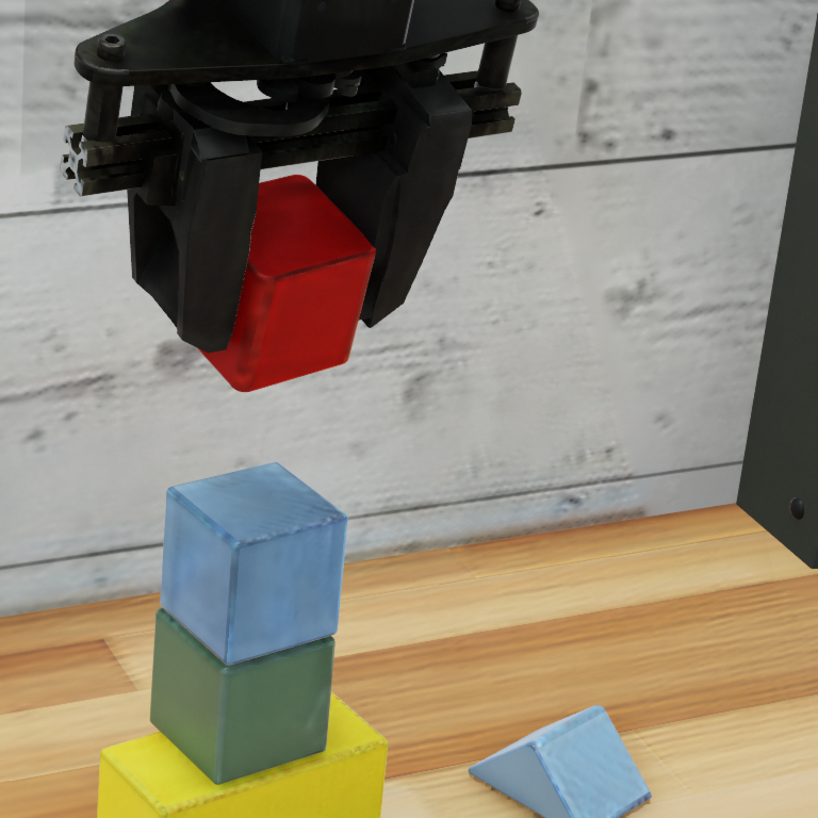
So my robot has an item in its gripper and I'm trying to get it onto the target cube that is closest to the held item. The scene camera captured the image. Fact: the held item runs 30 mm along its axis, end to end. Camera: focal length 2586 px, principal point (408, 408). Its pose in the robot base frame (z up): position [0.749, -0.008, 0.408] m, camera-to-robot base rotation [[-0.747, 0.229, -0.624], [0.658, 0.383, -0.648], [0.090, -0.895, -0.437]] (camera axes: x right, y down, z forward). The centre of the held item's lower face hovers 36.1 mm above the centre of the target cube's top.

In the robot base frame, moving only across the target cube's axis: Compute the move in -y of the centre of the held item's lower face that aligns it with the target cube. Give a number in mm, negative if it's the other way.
-4.7
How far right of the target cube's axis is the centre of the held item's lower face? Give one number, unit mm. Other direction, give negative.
-2.2
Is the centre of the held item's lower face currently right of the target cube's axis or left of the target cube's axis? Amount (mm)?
Left, 2.2 mm
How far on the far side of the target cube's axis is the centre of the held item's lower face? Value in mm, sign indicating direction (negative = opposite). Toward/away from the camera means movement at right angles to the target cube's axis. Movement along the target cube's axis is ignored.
4.3
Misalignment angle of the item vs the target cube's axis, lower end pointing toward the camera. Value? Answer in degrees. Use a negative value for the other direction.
-14
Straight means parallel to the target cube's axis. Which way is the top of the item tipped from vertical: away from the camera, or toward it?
toward
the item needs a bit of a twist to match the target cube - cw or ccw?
cw
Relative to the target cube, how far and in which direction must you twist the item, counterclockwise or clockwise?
Twist it 3° clockwise.
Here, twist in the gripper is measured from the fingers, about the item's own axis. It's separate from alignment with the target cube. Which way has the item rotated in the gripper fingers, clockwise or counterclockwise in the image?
Counterclockwise
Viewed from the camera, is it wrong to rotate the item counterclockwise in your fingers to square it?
Yes
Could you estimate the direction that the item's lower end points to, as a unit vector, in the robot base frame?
[-0.06, -0.25, -0.97]
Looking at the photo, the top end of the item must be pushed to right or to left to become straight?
left
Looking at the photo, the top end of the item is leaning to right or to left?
right
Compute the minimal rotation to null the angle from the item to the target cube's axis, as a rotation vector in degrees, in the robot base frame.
[15, -3, 0]
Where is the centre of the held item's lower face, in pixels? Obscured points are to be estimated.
(258, 338)
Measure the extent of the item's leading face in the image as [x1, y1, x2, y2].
[163, 282, 354, 397]
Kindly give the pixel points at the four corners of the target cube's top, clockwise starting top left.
(163, 485), (277, 458), (351, 515), (235, 545)
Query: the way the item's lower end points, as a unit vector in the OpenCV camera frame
[-0.21, 0.75, 0.62]
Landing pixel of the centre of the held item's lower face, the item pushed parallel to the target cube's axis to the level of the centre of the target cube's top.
(247, 490)
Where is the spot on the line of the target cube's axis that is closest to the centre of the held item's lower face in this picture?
(268, 347)
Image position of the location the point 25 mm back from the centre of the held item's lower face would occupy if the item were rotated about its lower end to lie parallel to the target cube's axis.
(266, 227)
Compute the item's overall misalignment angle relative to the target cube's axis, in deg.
15°
